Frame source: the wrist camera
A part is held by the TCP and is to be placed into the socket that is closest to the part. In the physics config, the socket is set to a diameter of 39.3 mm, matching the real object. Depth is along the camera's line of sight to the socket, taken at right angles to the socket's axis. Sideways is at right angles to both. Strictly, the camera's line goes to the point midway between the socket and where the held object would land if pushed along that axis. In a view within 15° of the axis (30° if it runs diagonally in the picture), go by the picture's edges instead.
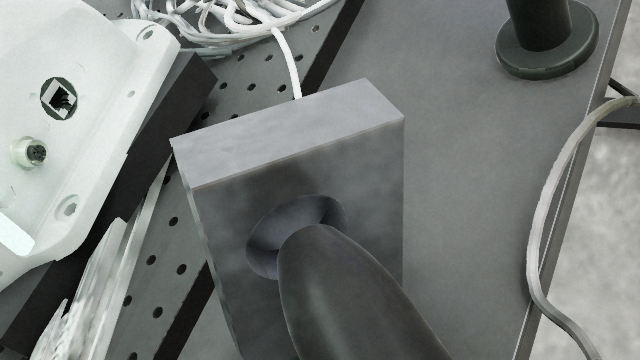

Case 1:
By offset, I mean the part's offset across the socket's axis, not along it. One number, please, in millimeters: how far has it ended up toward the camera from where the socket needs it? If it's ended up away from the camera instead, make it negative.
-6.6 mm

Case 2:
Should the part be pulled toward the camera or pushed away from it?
pulled

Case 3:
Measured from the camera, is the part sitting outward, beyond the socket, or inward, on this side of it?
Outward

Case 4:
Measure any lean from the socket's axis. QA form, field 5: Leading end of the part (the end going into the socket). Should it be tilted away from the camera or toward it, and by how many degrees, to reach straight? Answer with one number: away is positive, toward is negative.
-3.1°

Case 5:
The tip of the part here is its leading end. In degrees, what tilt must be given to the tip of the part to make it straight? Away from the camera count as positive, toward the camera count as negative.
-3.1°

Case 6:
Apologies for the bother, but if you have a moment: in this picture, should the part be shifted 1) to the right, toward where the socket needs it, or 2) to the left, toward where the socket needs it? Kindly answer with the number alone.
2

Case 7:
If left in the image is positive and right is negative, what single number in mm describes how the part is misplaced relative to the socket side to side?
-1.2 mm

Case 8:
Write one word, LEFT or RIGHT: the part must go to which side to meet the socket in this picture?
LEFT
